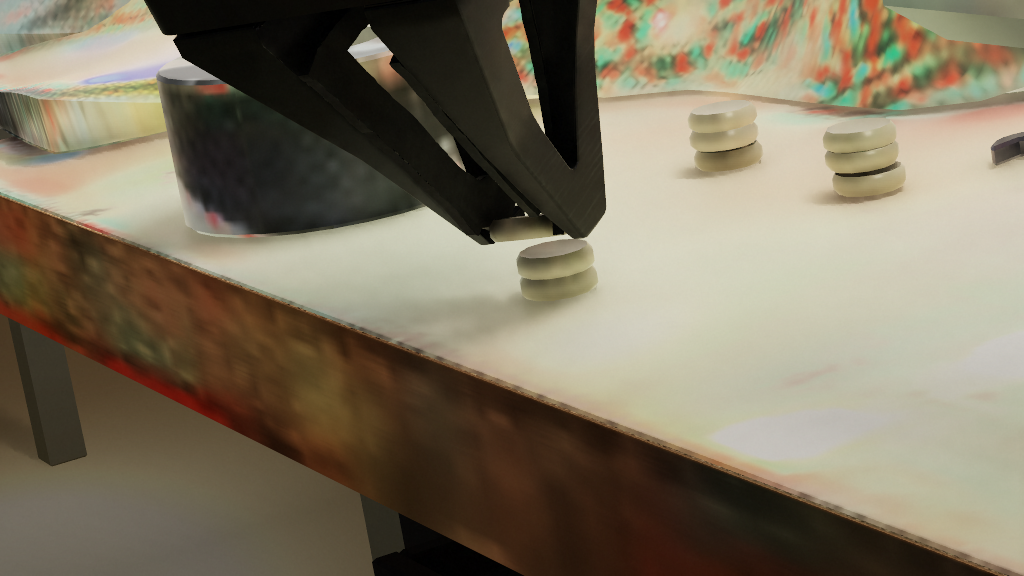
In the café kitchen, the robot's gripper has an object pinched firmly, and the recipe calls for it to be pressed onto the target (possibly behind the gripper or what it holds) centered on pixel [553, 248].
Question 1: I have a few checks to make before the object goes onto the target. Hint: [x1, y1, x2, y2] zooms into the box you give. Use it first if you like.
[440, 180, 620, 360]
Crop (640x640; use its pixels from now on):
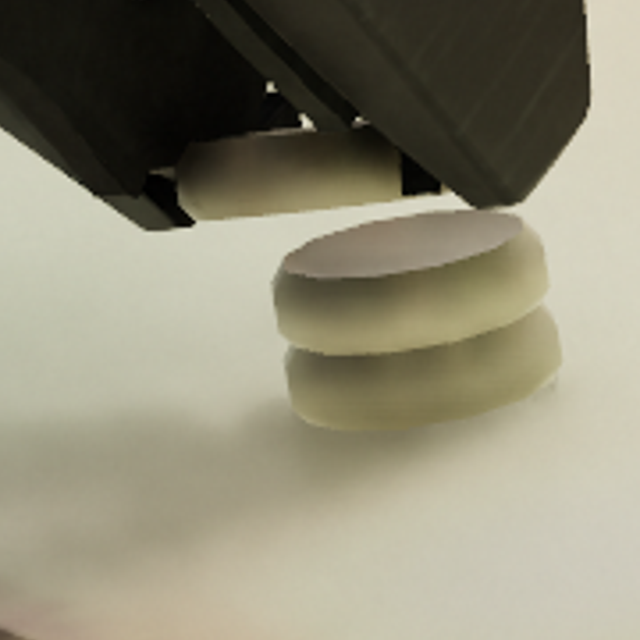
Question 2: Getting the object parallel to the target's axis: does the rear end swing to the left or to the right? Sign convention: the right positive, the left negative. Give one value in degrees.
-3.4
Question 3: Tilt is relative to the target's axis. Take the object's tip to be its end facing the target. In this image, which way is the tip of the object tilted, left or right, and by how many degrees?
Left, 3.4 degrees
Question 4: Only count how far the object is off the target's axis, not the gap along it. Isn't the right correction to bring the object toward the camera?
No
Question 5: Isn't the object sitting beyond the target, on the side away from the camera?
No
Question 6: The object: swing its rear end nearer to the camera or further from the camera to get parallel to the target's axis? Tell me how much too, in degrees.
nearer, 11.4°
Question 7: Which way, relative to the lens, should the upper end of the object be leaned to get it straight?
Toward the lens
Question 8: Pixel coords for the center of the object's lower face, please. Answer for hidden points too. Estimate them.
(323, 206)
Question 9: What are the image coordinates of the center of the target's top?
(403, 243)
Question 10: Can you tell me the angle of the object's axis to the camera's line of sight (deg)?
88.5°
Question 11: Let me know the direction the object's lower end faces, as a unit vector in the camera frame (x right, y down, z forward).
[0.11, 0.99, 0.04]
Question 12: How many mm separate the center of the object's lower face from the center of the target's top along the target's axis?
4.4 mm
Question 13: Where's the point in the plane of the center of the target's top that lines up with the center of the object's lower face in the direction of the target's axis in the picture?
(336, 280)
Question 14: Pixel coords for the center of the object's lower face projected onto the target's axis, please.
(391, 170)
